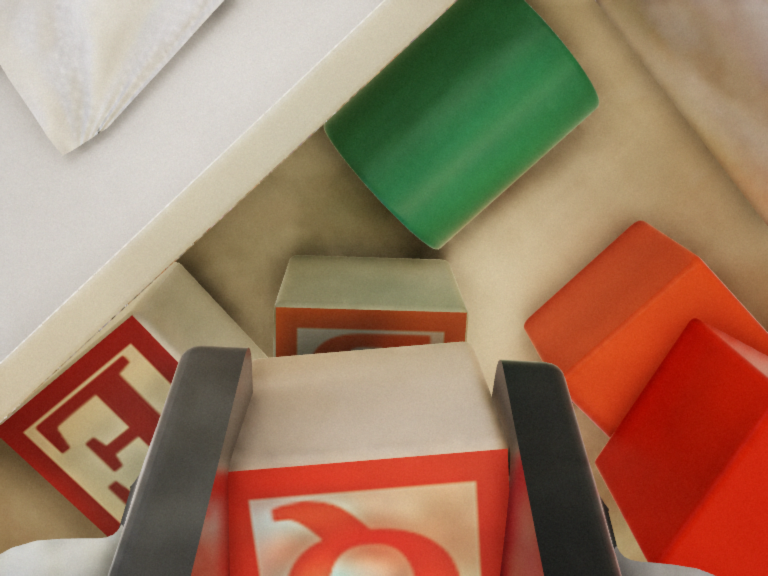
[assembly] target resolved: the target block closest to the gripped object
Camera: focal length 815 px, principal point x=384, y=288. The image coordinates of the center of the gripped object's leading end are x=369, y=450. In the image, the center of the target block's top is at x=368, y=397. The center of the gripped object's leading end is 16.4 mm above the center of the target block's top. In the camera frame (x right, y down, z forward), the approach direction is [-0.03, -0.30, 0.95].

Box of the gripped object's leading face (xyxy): [246, 337, 483, 554]
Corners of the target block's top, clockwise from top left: x=272, y=303, x=470, y=309, x=457, y=484, x=272, y=480
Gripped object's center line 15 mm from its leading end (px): x=370, y=510
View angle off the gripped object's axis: 28°
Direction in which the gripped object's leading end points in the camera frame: [-0.02, -0.29, 0.96]
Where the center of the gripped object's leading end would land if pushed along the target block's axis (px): x=368, y=399
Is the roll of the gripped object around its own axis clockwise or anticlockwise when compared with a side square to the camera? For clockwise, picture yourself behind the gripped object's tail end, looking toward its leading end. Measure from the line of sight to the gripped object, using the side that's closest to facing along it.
Anticlockwise
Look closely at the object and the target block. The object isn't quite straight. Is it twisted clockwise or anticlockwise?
anticlockwise
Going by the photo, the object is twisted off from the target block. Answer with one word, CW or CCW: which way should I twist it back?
CW
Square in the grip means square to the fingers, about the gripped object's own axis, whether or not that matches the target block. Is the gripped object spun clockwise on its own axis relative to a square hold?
No
